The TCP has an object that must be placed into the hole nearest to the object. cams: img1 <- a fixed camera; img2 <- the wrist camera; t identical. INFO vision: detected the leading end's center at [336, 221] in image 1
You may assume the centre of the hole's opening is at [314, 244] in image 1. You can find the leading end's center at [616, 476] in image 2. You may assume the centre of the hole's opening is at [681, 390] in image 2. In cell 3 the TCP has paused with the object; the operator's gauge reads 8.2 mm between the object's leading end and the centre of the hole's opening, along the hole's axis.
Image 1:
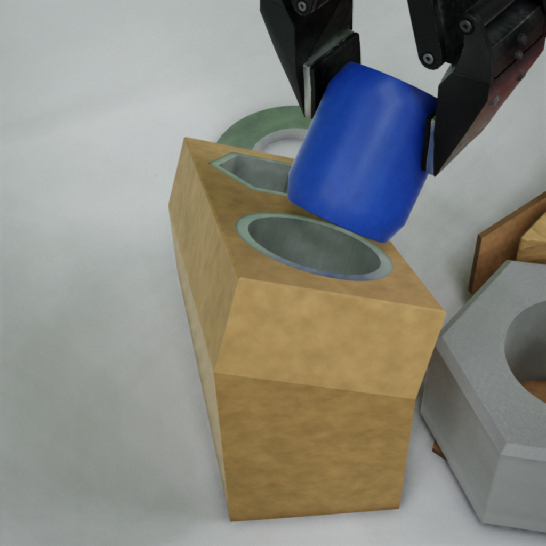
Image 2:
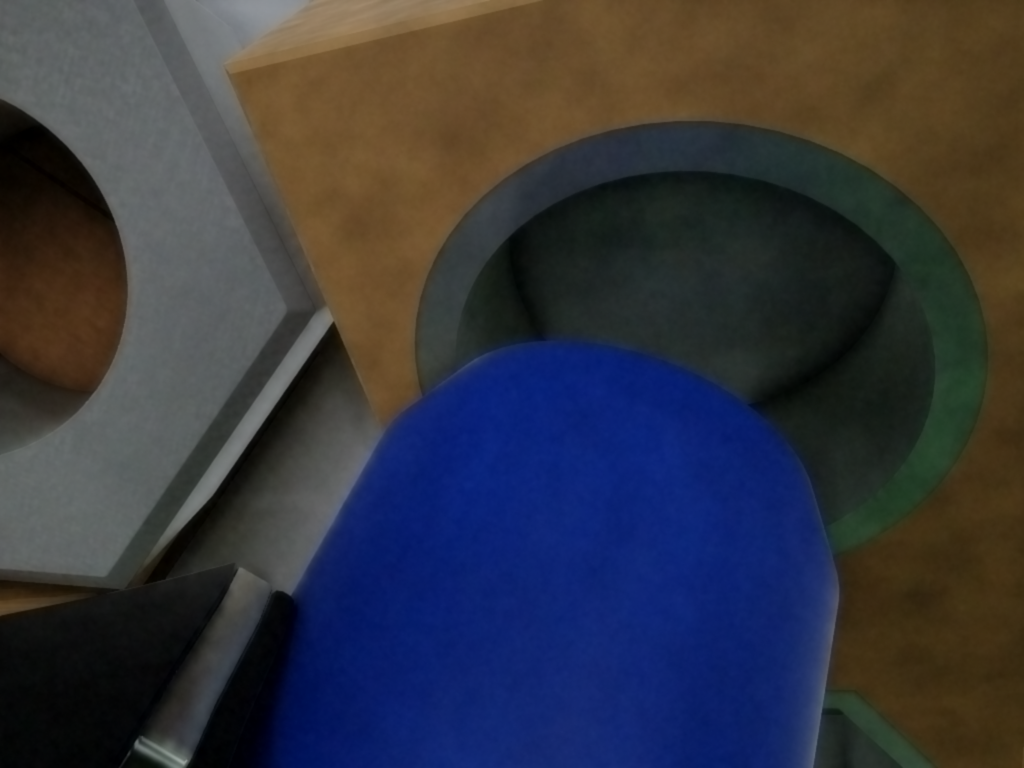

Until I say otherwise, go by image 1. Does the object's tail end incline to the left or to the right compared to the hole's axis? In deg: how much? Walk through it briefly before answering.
Leading end at [336, 221]
30 mm back along its center line: [375, 136]
If it were straight, that would be at [362, 134]
The difference has a component of 12.9 px to the right
At about 3.13 px/mm, that's 12.9 / 3.13 = 4.1 mm
Its tail end leans asin(4.1 / 30) = 8° that way, so its leading end points to the left
Answer: 8° right

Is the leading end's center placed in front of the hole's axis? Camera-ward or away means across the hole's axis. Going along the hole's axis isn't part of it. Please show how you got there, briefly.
Image 1: leading end at [336, 221], hole at [314, 244]
Image 2: leading end at [616, 476], hole at [681, 390]
Let g be the gap along the axis, d the offset away from image 1's camera, and s the offset to the right in image 1
s ≈ 4.6 mm
In image 1 it looks 9.4 mm out along the axis: 0.95 g + 0.32 d = 9.4
In image 2 it looks 8.6 mm out along the axis: 0.6 g + 0.8 d - 0.09 s = 8.6
Solving: g = 8.2 mm, d = 5.1 mm
Answer: No

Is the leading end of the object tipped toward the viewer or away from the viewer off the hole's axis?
Toward

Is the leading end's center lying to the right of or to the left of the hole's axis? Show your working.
Leading end at [336, 221], hole at [314, 244]
Gap along the axis ≈ 8.2 mm
Pushed straight in, it lands at [329, 243]
Its miss has a component of 14.1 px to the right
Scale that way ≈ 3.05 px/mm
Offset = 14.1 / 3.05 = 4.6 mm
Answer: Right
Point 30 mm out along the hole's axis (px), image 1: [340, 157]
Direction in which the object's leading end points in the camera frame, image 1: [-0.41, 0.90, 0.14]
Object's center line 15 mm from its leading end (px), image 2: [566, 617]
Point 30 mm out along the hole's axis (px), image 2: [656, 643]
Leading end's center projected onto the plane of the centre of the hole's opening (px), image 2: [625, 421]

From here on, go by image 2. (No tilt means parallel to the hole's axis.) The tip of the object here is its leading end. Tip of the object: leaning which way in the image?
Right

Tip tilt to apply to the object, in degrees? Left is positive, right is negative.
+9°
